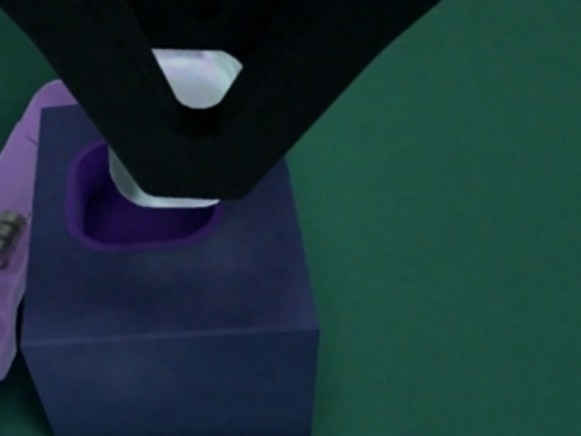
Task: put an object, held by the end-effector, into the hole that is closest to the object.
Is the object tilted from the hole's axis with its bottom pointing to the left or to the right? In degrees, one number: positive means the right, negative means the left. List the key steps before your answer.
Bottom at (172, 171)
10 mm back along its center line: (174, 124)
If it were straight, that would be at (166, 124)
The difference has a component of 8.4 px to the right
At about 6.88 px/mm, that's 8.4 / 6.88 = 1.2 mm
Its tail end leans asin(1.2 / 10) = 7° that way, so its bottom points to the left
Final answer: -7

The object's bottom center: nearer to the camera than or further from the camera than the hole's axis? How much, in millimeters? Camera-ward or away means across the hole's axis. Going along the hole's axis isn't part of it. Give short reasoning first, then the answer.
Bottom at (172, 171), hole at (142, 187)
Gap along the axis ≈ 6.8 mm
Pushed straight in, it lands at (175, 199)
Its miss has a component of 16.6 px nearer to the camera
Scale that way ≈ 4.55 px/mm
Offset = 16.6 / 4.55 = 3.6 mm
Final answer: Nearer, 3.6 mm

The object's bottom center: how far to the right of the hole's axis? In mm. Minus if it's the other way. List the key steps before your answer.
Bottom at (172, 171), hole at (142, 187)
Gap along the axis ≈ 6.8 mm
Pushed straight in, it lands at (175, 199)
Its miss has a component of 30.8 px to the right
Scale that way ≈ 6.17 px/mm
Offset = 30.8 / 6.17 = 5.0 mm
Final answer: 5.0
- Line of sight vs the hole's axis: 43 degrees
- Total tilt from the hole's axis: 7 degrees
